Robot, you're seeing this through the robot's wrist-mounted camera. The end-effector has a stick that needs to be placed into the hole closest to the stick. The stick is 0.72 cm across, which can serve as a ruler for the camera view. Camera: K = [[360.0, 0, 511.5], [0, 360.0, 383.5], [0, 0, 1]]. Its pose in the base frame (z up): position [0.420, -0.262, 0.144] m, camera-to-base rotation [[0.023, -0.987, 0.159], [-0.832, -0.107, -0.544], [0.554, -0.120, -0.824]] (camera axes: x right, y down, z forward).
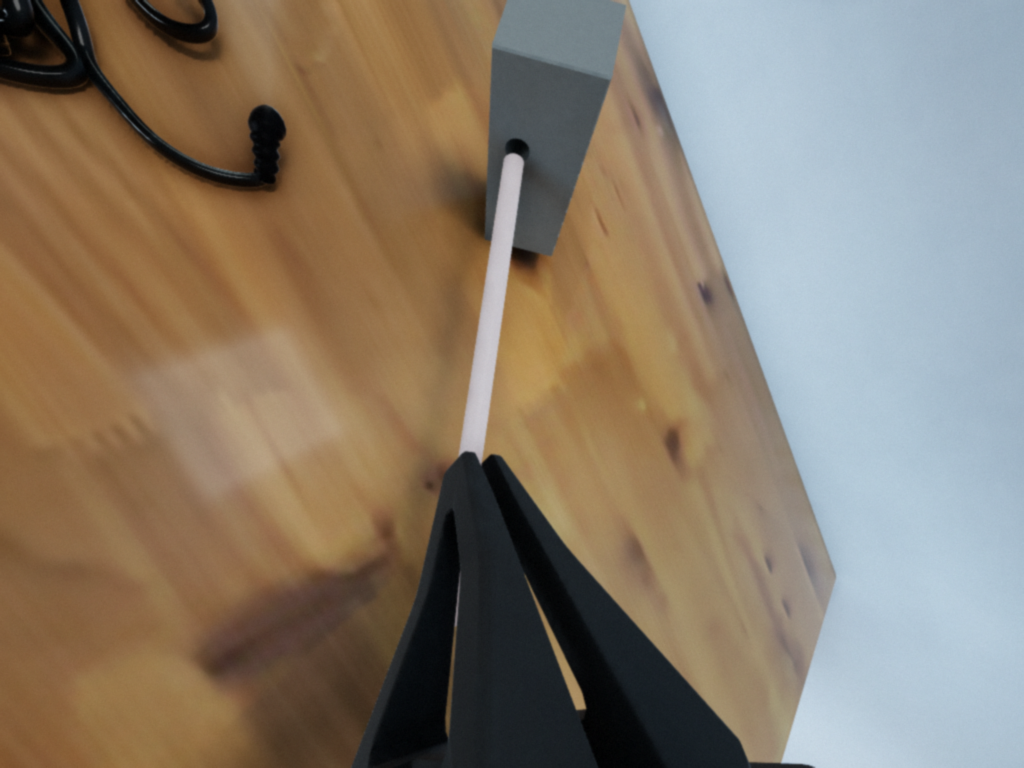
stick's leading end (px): [513, 160]
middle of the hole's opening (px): [517, 150]
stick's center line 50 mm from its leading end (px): [494, 291]
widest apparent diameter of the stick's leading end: 20 px
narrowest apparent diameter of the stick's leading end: 16 px
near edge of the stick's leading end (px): [516, 152]
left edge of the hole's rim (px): [505, 145]
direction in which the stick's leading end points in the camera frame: [0.13, -0.98, 0.18]
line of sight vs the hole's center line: 42 deg
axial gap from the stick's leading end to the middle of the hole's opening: 2.3 mm
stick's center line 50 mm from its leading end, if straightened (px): [480, 280]
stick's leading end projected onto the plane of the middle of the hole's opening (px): [515, 155]
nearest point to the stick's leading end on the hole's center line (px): [516, 155]
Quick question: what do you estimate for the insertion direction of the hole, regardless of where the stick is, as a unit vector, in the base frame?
[0.97, -0.23, 0.00]
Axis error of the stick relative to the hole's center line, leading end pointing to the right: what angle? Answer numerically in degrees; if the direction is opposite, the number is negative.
-6
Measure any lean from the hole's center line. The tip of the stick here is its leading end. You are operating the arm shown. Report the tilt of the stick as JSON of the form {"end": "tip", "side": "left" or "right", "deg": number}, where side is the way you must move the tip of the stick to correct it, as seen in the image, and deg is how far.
{"end": "tip", "side": "right", "deg": 6}
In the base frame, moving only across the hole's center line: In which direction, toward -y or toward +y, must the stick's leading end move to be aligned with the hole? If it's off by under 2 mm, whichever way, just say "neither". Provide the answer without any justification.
neither
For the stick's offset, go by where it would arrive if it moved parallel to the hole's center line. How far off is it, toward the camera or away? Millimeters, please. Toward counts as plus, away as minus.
-2.3 mm
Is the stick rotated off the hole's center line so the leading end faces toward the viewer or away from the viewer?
toward
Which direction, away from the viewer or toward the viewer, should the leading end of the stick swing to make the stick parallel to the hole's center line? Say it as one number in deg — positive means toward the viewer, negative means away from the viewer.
-5
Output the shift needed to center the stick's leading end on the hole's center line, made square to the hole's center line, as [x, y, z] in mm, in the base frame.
[0.2, 0.7, 2.2]
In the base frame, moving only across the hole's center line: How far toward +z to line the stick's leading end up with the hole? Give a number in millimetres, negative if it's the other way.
2.2
